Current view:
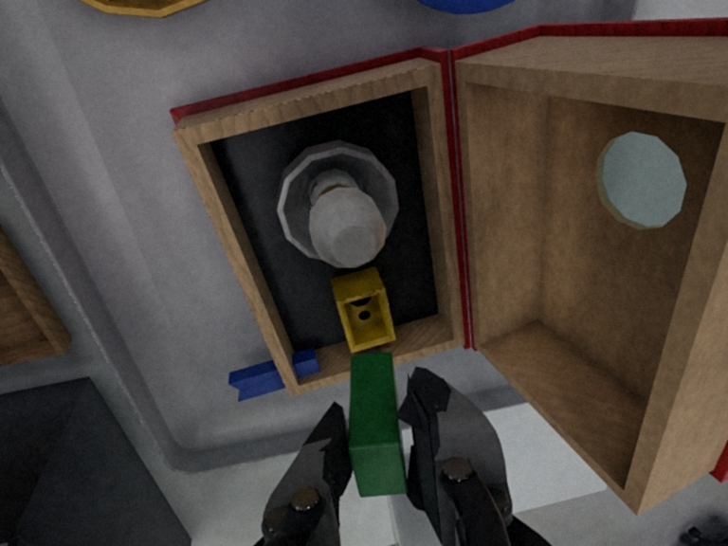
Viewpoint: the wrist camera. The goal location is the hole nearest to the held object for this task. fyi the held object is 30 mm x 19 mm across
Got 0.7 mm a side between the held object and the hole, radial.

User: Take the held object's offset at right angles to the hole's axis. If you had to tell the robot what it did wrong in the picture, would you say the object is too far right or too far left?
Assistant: I'd say it's too far left.

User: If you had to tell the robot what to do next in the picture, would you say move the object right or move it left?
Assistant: I'd say move it right.

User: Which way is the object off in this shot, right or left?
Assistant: It's off to the left.

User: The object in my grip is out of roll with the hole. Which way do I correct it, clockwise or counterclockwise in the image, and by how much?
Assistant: Counterclockwise, by 3.7°.

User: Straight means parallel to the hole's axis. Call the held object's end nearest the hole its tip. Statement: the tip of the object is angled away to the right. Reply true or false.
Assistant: true

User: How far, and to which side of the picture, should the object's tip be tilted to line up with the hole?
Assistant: 10.3° to the left

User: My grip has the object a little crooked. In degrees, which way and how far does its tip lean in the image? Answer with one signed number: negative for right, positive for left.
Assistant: -10.3°

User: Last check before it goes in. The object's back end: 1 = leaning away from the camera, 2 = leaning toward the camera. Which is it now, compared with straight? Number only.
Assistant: 2

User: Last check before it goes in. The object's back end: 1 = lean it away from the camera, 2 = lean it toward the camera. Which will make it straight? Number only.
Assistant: 1

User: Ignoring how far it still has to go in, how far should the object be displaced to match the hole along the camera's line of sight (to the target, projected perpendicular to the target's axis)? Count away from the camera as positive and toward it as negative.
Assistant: +1.6 mm

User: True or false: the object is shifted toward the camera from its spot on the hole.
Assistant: True

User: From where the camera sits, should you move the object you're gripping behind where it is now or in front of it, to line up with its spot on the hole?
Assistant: Behind
